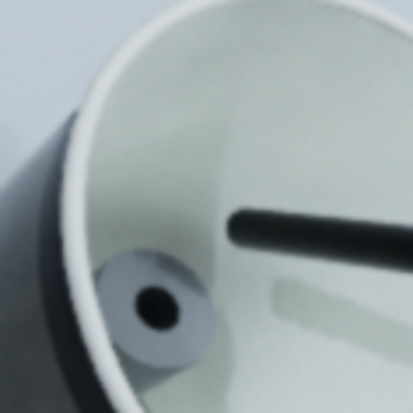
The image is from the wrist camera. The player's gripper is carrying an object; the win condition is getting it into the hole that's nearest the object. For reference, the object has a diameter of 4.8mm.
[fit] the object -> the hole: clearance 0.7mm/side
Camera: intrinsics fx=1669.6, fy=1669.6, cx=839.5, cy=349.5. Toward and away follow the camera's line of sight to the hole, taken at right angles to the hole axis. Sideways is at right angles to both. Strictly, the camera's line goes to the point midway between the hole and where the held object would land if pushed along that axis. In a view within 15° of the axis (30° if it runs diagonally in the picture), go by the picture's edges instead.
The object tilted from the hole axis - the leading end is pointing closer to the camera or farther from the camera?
Farther
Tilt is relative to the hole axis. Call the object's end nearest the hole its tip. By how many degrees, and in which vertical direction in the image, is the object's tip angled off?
17° up
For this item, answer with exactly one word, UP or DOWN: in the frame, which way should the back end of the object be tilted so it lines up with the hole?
UP
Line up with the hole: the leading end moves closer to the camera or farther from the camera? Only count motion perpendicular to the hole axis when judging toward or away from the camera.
Farther
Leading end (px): (246, 228)
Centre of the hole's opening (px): (157, 308)
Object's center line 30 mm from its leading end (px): (375, 245)
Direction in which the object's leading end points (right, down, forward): [-0.69, -0.11, 0.71]
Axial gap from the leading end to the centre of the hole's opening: 28.9 mm
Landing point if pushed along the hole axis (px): (116, 317)
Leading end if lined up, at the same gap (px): (287, 221)
